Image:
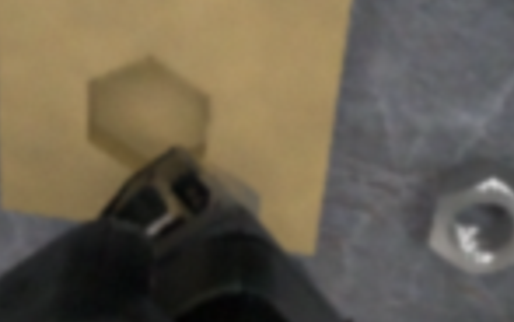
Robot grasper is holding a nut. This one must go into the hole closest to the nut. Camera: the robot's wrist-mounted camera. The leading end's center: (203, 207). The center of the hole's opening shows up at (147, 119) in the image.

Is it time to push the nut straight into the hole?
No. Swing the nut's tail end 7.8° nearer to the camera, pivoting on its leading end. Move the nut 17.5 mm to the left and 5.2 mm nearer to the camera. Then push it straight in.
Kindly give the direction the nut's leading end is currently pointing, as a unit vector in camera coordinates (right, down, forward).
[0.18, -0.53, 0.83]
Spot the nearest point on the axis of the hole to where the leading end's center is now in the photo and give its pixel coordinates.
(129, 157)
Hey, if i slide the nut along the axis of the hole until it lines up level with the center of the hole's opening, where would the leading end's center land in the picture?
(215, 166)
